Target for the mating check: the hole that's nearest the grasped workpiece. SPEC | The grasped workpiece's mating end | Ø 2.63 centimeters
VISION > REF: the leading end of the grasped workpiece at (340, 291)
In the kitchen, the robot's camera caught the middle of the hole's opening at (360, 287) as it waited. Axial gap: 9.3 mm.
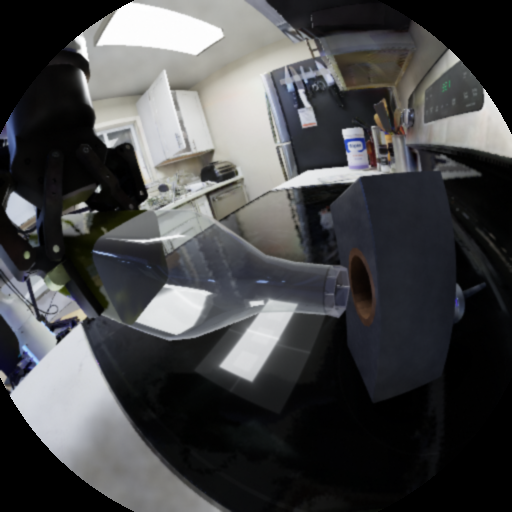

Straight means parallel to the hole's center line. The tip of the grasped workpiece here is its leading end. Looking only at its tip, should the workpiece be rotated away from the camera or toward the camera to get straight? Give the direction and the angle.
Toward the camera, 7°

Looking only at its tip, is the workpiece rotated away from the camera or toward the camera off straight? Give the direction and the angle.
Away from the camera, 7°

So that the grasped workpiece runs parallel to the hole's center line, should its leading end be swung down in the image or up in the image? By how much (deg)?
Up, 15 deg

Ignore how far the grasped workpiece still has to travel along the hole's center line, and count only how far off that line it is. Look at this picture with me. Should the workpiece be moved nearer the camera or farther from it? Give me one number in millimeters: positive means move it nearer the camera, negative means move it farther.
+3 mm

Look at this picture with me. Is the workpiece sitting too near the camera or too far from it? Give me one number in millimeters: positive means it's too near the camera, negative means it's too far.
-3 mm

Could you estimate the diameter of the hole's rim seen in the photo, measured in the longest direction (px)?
64 px

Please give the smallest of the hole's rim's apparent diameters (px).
18 px

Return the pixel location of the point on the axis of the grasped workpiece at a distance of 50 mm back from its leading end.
(238, 281)

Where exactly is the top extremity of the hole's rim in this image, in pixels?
(353, 255)

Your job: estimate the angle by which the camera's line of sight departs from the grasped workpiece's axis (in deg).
72 deg

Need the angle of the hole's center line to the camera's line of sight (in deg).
73 deg

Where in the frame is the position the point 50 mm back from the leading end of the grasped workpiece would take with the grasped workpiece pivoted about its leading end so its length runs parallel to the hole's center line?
(241, 307)

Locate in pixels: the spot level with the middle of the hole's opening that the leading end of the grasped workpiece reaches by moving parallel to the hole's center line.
(358, 287)
